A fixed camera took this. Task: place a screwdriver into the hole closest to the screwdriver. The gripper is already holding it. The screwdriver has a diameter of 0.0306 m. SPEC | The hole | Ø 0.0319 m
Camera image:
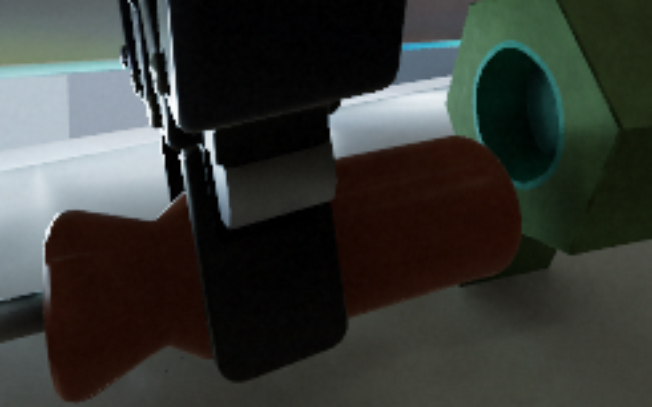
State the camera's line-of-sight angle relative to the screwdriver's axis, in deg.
57°

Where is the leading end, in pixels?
[486, 199]

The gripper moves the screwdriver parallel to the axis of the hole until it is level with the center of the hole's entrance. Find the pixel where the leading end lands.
[529, 192]

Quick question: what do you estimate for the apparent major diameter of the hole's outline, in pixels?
136 px

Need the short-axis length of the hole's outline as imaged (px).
81 px

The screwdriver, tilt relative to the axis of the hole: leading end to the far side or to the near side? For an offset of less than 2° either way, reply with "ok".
ok

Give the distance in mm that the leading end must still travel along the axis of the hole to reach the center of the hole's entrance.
12 mm

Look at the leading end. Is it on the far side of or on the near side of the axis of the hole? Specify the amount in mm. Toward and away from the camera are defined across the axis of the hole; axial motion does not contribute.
0 mm

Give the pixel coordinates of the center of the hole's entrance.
[513, 114]

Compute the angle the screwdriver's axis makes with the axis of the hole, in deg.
4°
